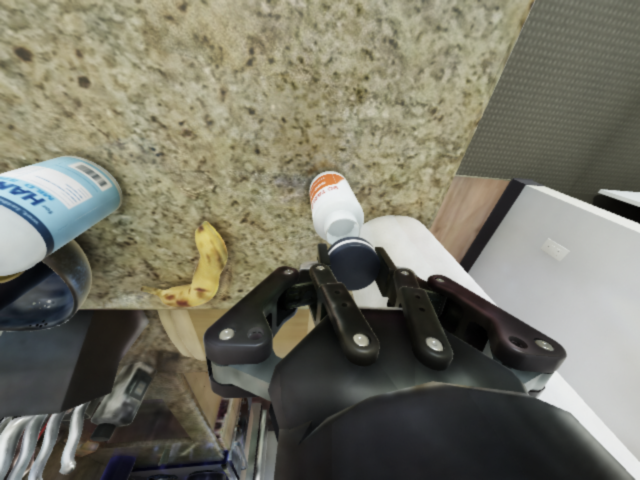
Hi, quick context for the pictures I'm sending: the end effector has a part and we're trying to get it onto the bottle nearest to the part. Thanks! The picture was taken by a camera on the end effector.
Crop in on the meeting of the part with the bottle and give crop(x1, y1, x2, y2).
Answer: crop(320, 210, 420, 310)
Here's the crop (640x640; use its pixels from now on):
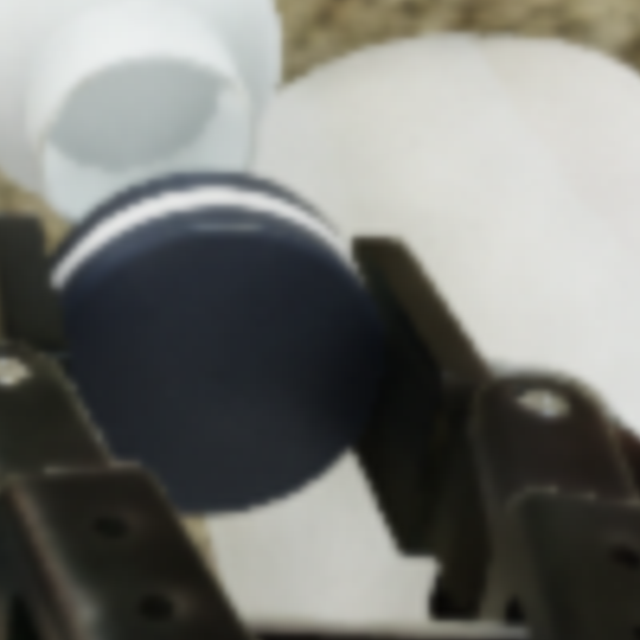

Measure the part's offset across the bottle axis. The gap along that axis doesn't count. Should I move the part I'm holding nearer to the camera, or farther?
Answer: I should move it nearer.

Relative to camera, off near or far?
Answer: Far

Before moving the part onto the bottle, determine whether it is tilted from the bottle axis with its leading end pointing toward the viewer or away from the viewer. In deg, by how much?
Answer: 9.7° away

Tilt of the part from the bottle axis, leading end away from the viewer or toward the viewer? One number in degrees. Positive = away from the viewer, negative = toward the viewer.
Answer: +9.7
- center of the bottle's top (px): (147,152)
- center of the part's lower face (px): (195,315)
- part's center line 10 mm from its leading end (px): (207,360)
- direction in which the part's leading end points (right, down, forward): [-0.02, -0.44, 0.90]
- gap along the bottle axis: 0.033 m
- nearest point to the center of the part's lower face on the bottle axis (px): (195,301)
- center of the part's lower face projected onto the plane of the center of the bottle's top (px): (147,165)
